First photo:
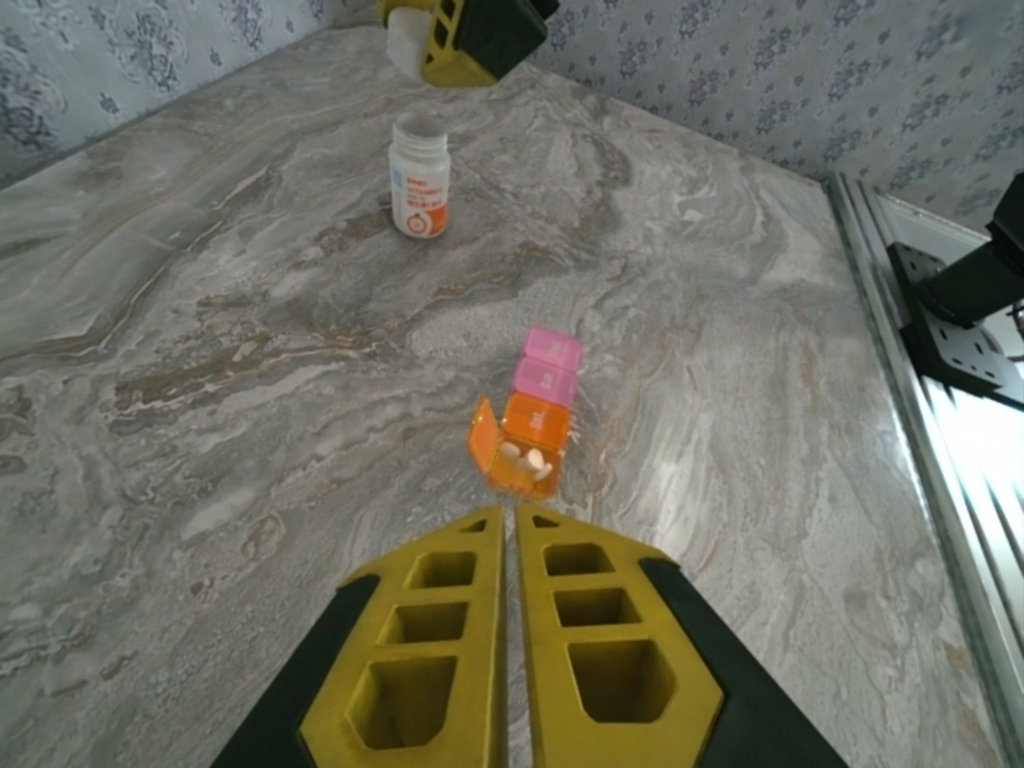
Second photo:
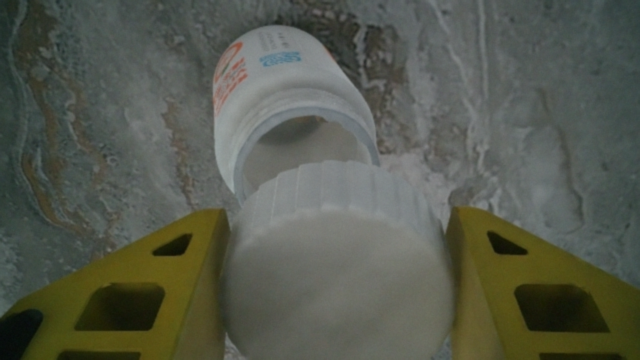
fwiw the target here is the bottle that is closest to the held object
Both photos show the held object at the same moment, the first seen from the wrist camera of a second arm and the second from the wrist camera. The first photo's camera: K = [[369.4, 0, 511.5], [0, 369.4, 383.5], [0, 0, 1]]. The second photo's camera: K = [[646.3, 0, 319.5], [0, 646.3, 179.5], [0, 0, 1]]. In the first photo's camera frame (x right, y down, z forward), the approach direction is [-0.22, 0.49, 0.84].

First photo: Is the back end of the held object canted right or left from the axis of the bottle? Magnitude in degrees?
right, 9°
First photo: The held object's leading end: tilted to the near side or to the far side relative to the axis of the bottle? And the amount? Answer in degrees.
far side, 7°
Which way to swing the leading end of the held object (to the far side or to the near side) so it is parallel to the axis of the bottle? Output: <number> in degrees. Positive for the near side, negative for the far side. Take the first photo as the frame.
7
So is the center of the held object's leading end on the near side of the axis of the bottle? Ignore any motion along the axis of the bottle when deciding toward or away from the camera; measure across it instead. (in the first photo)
no
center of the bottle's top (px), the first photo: [420, 124]
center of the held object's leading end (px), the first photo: [422, 61]
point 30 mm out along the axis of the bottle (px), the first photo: [421, 71]
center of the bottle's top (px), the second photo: [308, 177]
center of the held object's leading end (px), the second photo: [336, 256]
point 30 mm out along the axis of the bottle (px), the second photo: [330, 240]
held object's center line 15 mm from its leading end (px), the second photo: [337, 308]
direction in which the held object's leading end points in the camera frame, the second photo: [0.02, -0.48, 0.88]
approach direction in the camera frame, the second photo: [-0.16, -0.41, 0.90]
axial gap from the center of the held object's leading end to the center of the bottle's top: 35.0 mm
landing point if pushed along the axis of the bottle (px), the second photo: [309, 181]
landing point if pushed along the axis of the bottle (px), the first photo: [421, 123]
